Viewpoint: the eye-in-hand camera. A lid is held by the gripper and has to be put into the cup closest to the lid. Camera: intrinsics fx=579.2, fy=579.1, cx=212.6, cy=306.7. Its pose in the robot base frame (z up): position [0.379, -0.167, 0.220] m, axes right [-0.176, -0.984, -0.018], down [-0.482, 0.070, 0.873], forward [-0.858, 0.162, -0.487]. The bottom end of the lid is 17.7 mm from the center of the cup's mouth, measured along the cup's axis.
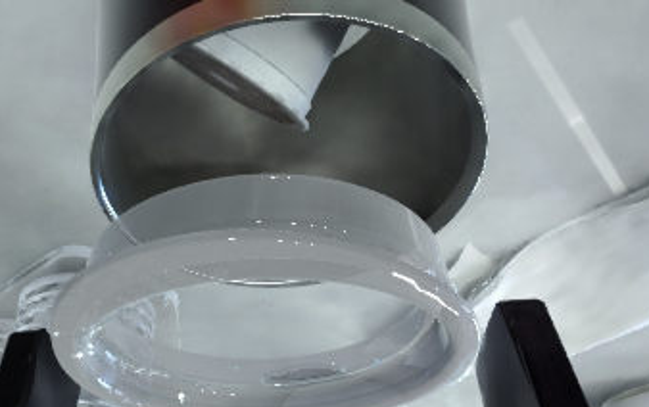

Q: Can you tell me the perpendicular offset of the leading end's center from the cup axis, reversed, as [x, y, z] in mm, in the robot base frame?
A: [10.3, -5.5, 0.0]
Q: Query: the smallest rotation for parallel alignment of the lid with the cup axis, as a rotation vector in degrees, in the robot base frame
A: [0, 0, 0]
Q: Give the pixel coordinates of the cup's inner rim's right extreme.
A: (473, 177)
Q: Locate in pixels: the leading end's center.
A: (262, 290)
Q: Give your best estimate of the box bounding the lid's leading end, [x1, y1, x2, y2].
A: [85, 172, 443, 359]
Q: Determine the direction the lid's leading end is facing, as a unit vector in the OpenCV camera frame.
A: [0.02, -0.88, 0.48]
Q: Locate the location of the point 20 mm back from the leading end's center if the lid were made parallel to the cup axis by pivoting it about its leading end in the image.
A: (265, 380)
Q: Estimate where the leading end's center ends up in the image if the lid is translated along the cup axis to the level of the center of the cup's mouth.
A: (260, 222)
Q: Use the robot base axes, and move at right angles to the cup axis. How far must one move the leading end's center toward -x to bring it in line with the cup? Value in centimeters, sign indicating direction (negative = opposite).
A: -1.03
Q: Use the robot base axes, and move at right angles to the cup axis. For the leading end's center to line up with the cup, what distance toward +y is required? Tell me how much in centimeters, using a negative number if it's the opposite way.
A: -0.55
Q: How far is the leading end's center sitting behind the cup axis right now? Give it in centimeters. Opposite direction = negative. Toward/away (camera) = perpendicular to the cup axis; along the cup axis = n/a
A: 1.06
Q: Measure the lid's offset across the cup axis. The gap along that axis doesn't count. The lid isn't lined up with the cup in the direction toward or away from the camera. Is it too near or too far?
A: Too far
